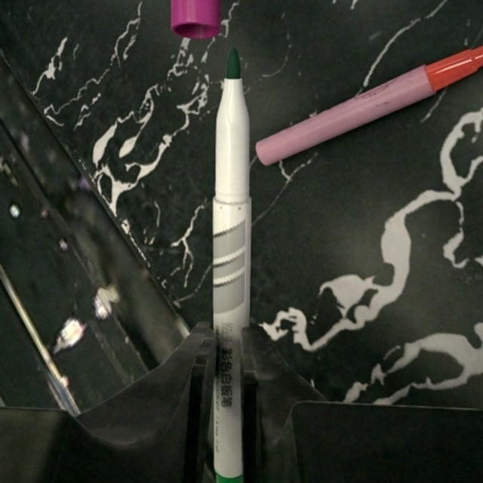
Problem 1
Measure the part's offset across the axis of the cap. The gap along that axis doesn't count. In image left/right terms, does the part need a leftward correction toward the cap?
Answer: Yes

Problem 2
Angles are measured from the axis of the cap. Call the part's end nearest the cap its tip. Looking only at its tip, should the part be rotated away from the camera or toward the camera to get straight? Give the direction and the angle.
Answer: Away from the camera, 19°

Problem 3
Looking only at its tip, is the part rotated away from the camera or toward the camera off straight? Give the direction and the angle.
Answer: Toward the camera, 19°

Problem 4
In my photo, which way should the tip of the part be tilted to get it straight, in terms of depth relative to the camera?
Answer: Away from the camera

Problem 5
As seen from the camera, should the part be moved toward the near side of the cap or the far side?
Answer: near
